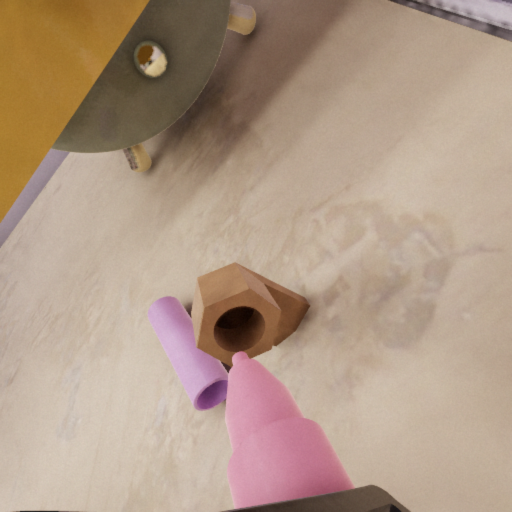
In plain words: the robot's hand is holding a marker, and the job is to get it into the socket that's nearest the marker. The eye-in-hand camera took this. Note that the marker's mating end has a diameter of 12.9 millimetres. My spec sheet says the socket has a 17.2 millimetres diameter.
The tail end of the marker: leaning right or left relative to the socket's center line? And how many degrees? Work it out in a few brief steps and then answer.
Leading end at [238, 355]
30 mm back along its center line: [277, 454]
If it were straight, that would be at [271, 453]
The difference has a component of 4.9 px right
At about 5.28 px/mm, that's 4.9 / 5.28 = 0.9 mm
Its tail end leans asin(0.9 / 30) = 2° that way, so its leading end points left
Final answer: 2 deg right
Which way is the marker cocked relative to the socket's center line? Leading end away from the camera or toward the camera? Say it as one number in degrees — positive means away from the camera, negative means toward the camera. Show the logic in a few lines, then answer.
If it were straight, the marker would be seen about 39° from end-on
It's seen about 41° from end-on
Its tail end leans 41 - 39 = 2° away from the camera, so its leading end points toward the camera
Final answer: -2
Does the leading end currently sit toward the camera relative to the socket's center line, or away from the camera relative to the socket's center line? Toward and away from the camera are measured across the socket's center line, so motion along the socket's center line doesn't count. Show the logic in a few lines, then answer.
Leading end at [238, 355], socket at [239, 329]
Gap along the axis ≈ 16.7 mm
Pushed straight in, it lands at [228, 323]
Its miss has a component of 10.1 px toward the camera
Scale that way ≈ 2.6 px/mm
Offset = 10.1 / 2.6 = 3.9 mm
Final answer: toward
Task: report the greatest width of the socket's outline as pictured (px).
53
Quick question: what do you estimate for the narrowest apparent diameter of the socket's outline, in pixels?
44
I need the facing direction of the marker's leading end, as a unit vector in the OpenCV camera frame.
[-0.29, -0.36, 0.89]
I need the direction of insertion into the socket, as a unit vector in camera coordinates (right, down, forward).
[-0.26, -0.35, 0.90]
